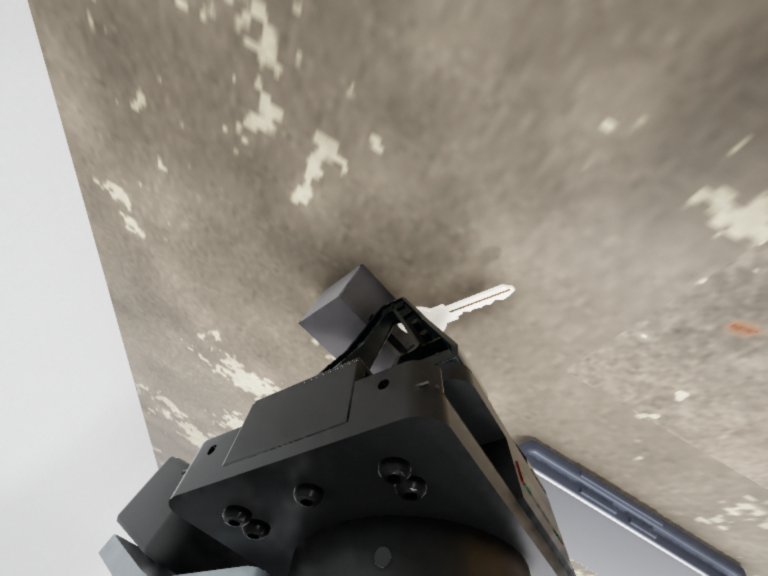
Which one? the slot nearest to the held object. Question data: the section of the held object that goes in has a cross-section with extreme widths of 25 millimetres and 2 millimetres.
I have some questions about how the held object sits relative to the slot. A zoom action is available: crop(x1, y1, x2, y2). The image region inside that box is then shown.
crop(340, 210, 580, 450)
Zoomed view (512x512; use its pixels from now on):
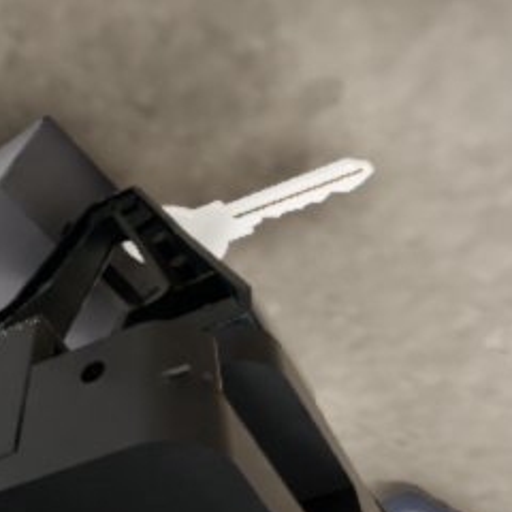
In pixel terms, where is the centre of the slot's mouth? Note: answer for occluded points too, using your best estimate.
(103, 268)
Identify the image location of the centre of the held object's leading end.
(134, 254)
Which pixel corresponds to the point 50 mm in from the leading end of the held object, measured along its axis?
(316, 185)
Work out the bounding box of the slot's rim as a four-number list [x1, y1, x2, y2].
[59, 220, 144, 315]
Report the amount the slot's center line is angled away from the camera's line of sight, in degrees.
49°
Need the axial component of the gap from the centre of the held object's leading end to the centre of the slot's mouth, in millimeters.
5 mm
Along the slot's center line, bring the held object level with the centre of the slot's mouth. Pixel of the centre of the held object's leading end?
(120, 261)
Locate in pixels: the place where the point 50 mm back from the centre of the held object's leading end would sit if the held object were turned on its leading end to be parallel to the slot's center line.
(309, 171)
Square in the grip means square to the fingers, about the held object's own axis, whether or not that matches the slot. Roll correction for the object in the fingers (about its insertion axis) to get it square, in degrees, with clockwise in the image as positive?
15°
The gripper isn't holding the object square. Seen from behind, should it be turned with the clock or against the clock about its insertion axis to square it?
It should be turned with the clock.
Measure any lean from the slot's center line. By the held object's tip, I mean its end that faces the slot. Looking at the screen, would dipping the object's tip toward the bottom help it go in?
Yes
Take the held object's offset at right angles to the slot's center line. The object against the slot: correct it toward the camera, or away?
toward the camera
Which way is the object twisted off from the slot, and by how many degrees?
Counterclockwise, 17°
